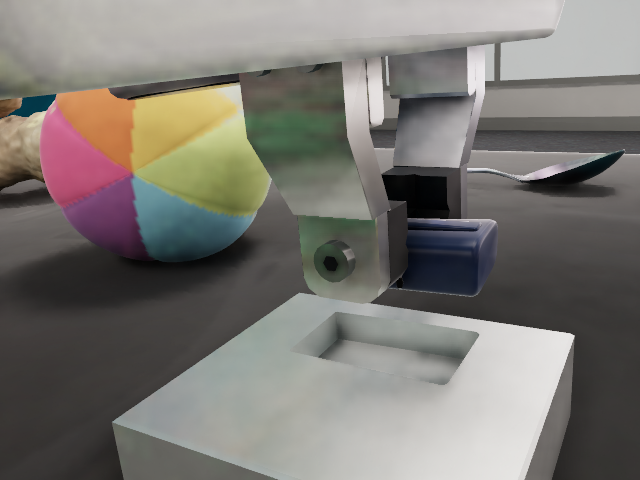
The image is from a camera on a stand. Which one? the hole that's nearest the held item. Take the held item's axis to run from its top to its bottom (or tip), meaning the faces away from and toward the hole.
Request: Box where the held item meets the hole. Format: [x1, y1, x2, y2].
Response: [270, 130, 620, 480]
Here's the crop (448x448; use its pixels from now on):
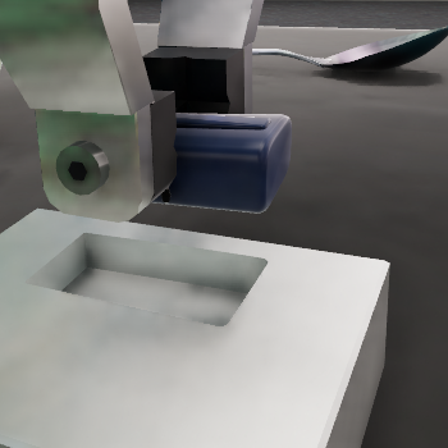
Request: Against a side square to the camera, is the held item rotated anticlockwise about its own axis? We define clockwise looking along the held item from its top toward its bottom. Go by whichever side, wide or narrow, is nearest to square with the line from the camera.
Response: no
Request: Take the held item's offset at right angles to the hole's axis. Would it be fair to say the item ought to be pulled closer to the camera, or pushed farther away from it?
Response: pulled
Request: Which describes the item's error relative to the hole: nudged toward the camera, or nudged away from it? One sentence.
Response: It's nudged away from the camera.
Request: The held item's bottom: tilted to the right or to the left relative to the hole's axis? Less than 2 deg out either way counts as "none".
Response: none
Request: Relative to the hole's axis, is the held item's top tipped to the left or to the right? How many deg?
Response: 0 deg
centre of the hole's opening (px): [146, 271]
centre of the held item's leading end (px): [174, 186]
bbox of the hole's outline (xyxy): [21, 229, 270, 327]
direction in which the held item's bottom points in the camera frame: [0.07, 0.95, 0.29]
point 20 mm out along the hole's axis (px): [141, 172]
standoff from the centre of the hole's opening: 16.1 mm
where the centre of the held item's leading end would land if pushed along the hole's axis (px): [177, 265]
